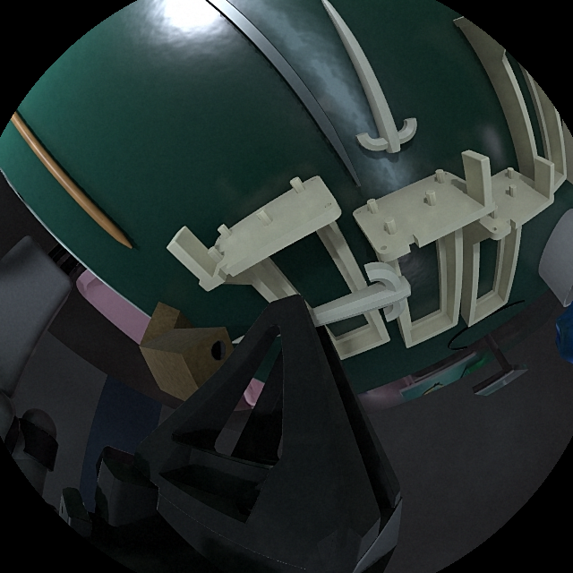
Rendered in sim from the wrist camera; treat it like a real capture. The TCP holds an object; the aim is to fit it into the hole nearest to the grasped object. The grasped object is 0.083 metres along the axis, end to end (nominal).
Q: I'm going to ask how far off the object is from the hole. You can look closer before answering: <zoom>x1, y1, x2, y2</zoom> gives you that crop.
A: <zoom>180, 300, 280, 400</zoom>
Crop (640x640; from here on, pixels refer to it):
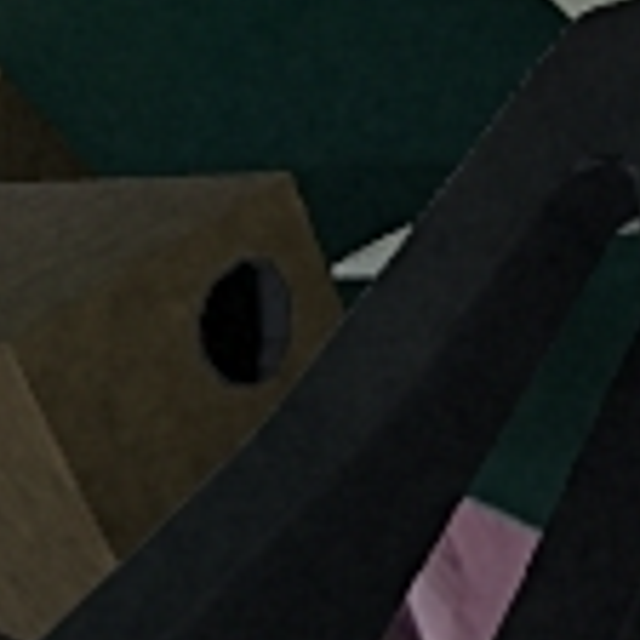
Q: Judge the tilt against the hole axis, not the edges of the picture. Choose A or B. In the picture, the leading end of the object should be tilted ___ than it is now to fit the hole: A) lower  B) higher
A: B
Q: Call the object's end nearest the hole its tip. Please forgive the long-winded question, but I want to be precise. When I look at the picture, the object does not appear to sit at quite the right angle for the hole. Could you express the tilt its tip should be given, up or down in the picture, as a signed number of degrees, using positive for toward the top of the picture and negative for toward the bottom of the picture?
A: +13°
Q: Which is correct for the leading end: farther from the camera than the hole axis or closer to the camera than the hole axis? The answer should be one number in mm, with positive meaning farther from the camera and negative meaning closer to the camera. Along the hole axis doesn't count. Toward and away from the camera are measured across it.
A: 6.1
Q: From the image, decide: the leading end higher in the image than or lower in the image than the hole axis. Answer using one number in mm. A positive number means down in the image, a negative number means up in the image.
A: -4.2
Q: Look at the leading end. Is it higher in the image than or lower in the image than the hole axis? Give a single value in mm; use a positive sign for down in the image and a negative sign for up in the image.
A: -4.2
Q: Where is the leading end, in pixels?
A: [337, 271]
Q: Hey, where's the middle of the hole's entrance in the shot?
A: [247, 321]
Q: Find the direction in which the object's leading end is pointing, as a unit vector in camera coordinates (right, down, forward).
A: [-0.86, 0.34, 0.38]
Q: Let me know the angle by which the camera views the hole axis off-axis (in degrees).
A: 39°
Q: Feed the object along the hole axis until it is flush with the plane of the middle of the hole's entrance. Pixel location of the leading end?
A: [308, 270]
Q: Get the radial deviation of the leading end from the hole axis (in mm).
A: 7.4 mm
